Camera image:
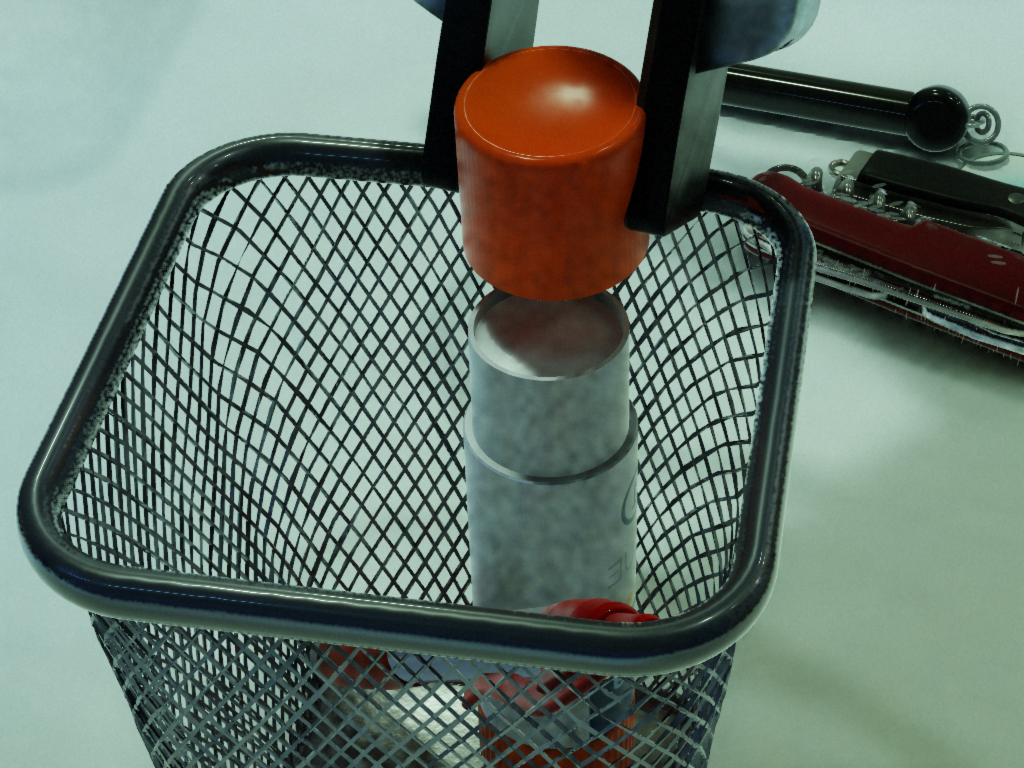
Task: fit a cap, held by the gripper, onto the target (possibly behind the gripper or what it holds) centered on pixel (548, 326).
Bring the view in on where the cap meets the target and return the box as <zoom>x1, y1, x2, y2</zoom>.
<zoom>210, 0, 720, 510</zoom>
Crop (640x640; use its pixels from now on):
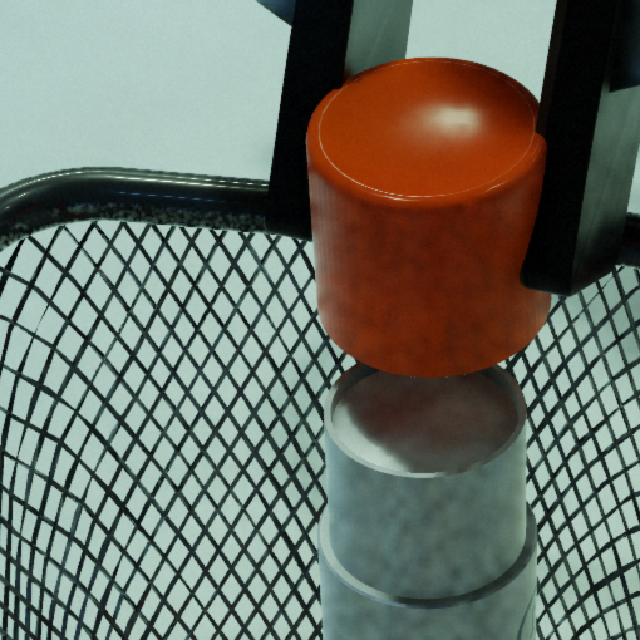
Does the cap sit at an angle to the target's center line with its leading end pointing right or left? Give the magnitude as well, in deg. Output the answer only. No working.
1 deg right
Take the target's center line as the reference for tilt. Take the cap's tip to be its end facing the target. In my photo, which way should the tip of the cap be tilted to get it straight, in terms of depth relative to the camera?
Toward the camera
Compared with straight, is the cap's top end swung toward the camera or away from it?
The top end is swung toward the camera.
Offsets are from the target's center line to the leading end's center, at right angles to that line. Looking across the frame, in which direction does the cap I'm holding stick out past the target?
To the right.
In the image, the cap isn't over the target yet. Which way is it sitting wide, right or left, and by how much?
Right, 1.2 mm
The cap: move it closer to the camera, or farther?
Closer
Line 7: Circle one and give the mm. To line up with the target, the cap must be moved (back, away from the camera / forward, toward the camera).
Forward, toward the camera, 7.7 mm
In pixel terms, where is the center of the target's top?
(424, 409)
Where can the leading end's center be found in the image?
(434, 298)
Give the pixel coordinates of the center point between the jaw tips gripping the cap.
(440, 255)
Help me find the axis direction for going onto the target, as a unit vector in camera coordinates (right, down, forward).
[0.02, 0.74, 0.67]
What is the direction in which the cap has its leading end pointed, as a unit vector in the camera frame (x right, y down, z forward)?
[0.04, 0.70, 0.71]
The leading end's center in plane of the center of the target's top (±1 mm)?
No
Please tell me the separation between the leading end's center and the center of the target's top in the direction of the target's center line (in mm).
10.1
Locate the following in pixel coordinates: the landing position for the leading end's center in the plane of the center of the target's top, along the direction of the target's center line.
(435, 366)
